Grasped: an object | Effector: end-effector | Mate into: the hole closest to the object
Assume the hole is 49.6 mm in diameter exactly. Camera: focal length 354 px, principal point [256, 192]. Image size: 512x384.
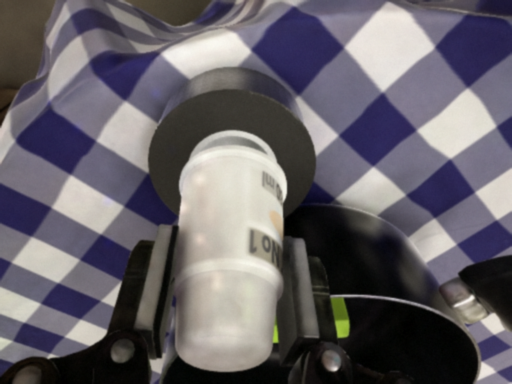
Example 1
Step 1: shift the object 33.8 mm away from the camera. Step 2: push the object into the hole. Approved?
Not yet. Tilt the object's rear end 10.7 degrees toward the camera, pivoting on its leading end. Then make that move, and guide it straight in.
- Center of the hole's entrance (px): [233, 171]
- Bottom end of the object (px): [233, 186]
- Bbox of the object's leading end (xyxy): [180, 143, 286, 220]
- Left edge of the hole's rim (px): [193, 170]
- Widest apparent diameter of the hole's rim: 78 px
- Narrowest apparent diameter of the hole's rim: 66 px
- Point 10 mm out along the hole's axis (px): [232, 180]
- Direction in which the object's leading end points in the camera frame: [0.00, -0.71, 0.70]
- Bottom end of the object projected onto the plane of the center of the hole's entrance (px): [234, 122]
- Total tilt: 10.8 degrees
